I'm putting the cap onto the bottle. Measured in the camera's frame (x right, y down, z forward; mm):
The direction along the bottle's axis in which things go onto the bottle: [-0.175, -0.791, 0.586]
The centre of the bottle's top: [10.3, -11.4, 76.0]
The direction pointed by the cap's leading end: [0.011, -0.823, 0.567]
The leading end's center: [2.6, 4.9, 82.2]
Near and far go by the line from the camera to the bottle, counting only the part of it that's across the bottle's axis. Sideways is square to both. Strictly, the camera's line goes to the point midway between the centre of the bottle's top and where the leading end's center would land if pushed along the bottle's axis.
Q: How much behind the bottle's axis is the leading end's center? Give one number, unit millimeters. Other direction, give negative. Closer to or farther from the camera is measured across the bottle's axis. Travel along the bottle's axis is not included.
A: 12.1

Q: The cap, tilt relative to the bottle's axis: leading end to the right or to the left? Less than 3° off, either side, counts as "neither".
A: Right

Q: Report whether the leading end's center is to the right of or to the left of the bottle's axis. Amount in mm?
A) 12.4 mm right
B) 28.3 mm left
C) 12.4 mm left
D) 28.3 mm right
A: C
